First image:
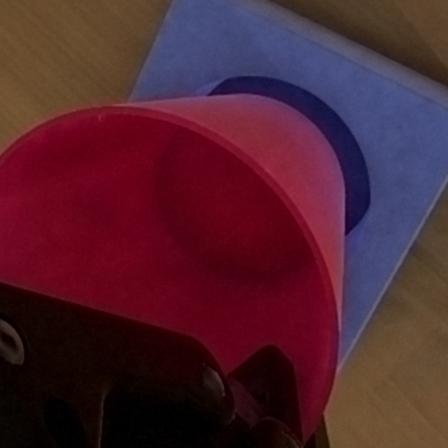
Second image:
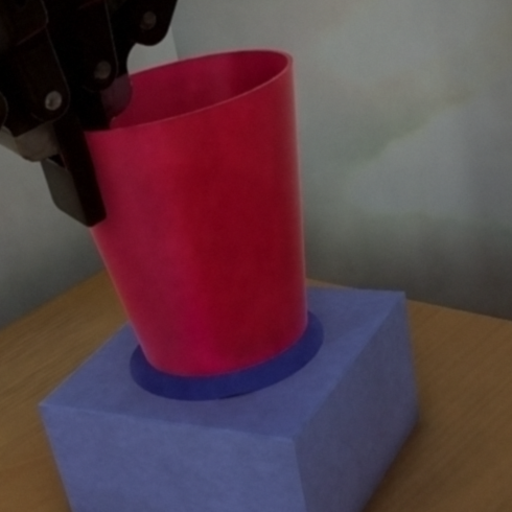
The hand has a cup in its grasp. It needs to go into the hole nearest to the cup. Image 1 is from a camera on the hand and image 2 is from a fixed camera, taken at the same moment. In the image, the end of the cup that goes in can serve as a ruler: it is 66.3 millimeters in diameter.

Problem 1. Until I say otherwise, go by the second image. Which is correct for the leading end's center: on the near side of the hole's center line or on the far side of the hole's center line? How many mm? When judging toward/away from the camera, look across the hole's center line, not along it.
far side, 0.8 mm

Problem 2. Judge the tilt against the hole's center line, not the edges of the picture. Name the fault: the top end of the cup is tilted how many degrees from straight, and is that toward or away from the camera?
2 degrees away from the camera

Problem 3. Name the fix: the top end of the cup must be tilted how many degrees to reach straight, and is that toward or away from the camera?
2 degrees toward the camera

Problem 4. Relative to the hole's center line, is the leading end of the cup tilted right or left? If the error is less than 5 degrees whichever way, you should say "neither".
neither

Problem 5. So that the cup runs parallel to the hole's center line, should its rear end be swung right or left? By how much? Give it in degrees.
right, 1 degree
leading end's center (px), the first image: (247, 189)
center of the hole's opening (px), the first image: (253, 189)
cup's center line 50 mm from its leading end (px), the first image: (189, 247)
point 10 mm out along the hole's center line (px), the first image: (245, 197)
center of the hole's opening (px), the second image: (225, 346)
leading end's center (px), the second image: (225, 334)
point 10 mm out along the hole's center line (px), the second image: (219, 321)
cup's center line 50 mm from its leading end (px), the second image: (192, 196)
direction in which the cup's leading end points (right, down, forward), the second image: [0.24, 0.86, 0.45]
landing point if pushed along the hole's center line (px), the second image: (227, 345)
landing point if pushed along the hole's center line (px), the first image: (250, 186)
